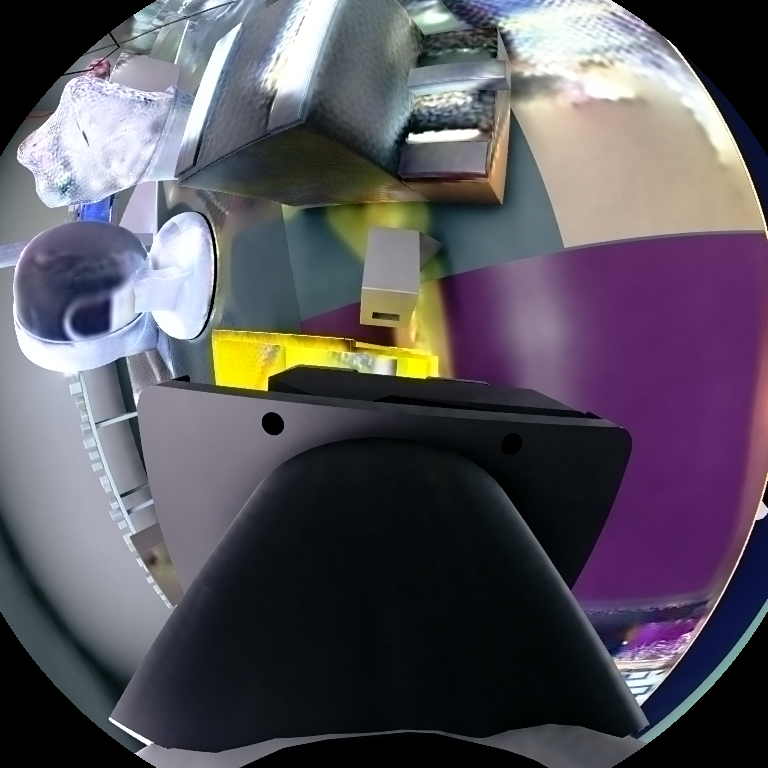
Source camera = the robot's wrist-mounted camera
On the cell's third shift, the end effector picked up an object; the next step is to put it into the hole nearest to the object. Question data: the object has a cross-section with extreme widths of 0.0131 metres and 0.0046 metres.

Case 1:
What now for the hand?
Tilt the object's back end 7° closer to the camera, pivoting on its leading end. Twist it 5° clockwise, as seen from its back end. Move the object 4.0 mm closer to the camera. Then guide it straight in.
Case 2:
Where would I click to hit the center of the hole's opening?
(386, 316)
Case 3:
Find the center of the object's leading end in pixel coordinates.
(384, 359)
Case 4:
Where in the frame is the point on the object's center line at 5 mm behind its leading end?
(384, 369)
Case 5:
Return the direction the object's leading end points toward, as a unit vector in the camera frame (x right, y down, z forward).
[0.08, -0.97, 0.21]
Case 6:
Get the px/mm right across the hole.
1.9
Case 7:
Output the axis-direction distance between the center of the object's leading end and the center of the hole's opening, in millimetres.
23.5
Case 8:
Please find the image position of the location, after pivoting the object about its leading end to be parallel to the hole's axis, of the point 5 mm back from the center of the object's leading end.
(384, 368)
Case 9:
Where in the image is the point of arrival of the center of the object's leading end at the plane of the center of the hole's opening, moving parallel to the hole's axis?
(387, 320)
